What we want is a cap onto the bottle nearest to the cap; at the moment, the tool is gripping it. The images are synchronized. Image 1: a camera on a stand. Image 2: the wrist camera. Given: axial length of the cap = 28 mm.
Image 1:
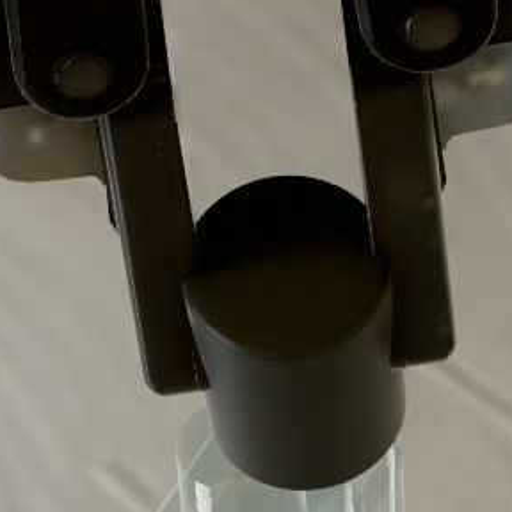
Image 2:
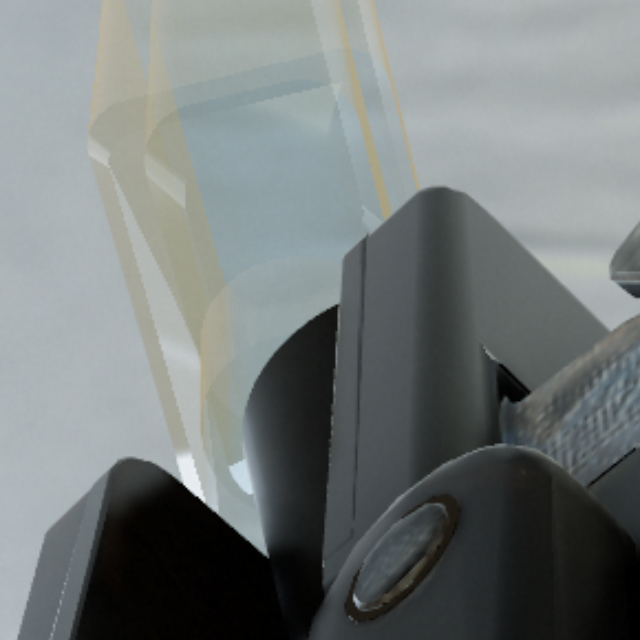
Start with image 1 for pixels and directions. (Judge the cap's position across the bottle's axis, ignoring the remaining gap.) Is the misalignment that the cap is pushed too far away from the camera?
No

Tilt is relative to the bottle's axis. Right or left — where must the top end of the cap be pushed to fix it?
It must be pushed to the right.

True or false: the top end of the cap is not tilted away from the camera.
True

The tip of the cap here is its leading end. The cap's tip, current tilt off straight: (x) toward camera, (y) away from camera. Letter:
y

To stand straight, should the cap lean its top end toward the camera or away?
away

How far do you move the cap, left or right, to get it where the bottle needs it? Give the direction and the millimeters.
6.7 mm left

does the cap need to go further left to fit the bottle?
yes

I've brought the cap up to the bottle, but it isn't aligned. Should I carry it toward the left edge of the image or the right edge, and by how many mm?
The left edge, 6.7 mm
